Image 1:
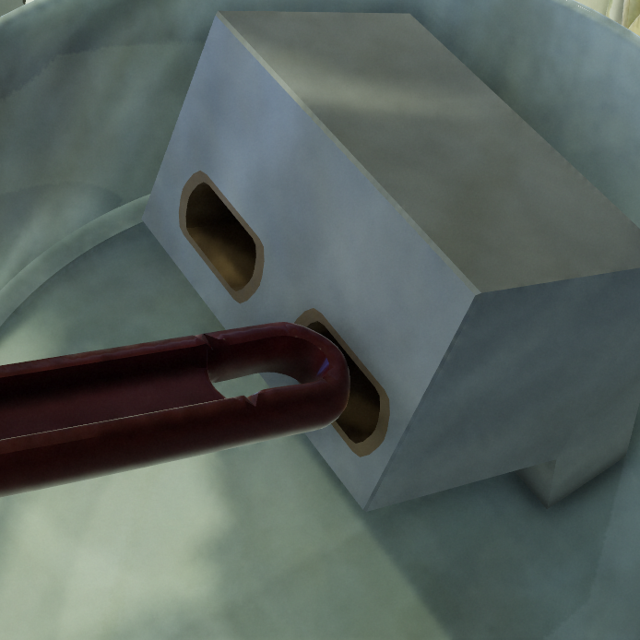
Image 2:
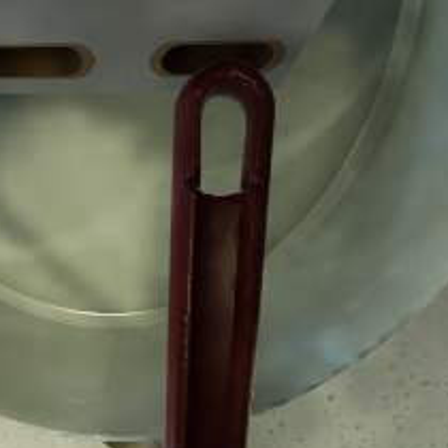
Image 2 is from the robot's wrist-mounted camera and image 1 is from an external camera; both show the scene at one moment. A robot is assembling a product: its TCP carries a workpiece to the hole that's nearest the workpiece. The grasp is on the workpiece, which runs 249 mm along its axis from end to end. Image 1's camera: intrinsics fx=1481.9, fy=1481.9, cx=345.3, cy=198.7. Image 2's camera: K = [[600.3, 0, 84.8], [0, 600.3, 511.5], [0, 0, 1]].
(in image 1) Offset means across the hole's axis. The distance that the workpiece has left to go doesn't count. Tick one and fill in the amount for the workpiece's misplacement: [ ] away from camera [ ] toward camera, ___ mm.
Toward camera, 4 mm

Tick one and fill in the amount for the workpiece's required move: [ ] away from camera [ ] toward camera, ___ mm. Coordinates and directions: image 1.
Away from camera, 4 mm

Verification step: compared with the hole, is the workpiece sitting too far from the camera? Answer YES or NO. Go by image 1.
NO

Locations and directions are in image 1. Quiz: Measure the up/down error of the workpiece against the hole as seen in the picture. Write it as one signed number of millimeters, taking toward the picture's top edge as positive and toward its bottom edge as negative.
+2 mm

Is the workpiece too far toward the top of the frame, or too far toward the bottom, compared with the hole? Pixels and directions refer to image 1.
Too far toward the top

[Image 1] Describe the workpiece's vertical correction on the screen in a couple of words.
Move it down
